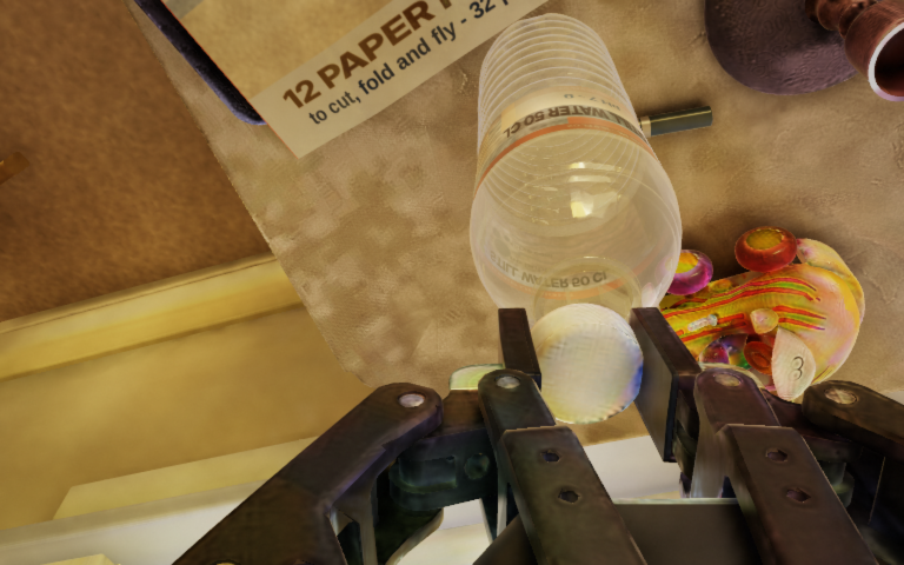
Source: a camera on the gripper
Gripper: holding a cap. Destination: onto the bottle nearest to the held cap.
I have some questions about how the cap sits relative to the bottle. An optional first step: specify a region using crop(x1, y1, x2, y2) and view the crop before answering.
crop(470, 230, 700, 460)
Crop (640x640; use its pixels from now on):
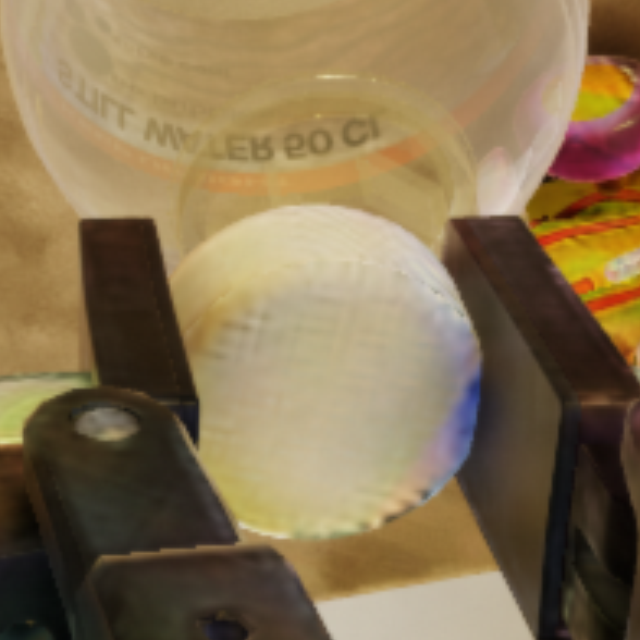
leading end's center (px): x=302, y=347
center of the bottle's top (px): x=337, y=292
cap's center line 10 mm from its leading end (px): x=322, y=406
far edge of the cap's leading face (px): x=328, y=478
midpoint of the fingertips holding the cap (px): x=294, y=313
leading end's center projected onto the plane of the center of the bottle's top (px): x=295, y=300
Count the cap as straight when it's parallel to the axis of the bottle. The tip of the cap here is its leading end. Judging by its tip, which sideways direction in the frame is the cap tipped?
Left
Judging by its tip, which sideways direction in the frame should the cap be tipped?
Right
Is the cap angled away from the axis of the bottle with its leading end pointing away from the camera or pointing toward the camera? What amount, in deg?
12° away
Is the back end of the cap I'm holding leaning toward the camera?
Yes.
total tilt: 13°
